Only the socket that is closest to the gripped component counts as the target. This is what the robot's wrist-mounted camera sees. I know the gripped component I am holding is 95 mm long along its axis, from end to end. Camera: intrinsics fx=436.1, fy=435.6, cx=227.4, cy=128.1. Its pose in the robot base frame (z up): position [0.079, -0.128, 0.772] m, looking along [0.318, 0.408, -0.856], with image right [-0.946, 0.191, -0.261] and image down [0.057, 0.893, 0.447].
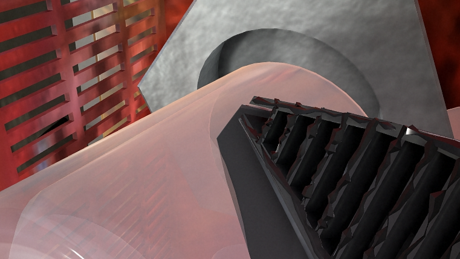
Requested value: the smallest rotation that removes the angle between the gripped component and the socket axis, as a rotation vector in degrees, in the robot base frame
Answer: [-11, -11, 0]
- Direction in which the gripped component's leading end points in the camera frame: [0.47, -0.27, 0.84]
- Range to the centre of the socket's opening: 15.3 cm

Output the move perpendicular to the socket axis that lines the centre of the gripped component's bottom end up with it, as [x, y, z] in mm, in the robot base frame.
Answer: [3.0, -6.3, 0.0]

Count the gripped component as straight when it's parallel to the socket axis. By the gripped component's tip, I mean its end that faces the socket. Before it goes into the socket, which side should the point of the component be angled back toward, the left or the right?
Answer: It should be angled back toward the left.

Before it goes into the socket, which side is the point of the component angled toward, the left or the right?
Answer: It's angled toward the right.
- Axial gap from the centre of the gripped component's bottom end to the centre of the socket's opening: 17.0 mm

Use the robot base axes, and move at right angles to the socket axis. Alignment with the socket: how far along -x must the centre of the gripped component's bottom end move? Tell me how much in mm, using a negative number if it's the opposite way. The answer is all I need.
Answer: -3.0
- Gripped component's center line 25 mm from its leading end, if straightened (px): (277, 205)

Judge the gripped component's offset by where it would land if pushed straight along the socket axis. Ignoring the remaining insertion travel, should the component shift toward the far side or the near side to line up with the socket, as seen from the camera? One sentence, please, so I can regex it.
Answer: It should shift toward the near side.

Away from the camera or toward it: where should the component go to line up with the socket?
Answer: Toward it
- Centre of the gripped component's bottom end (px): (290, 158)

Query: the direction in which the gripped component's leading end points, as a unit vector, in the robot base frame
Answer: [-0.19, 0.19, -0.96]
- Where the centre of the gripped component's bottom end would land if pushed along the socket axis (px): (297, 133)
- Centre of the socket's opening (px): (286, 118)

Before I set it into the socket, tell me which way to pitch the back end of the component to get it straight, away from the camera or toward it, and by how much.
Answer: Away from the camera by 6.0°

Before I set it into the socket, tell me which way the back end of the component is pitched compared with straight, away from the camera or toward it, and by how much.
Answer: Toward the camera by 6.0°
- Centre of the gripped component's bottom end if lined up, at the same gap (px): (278, 141)
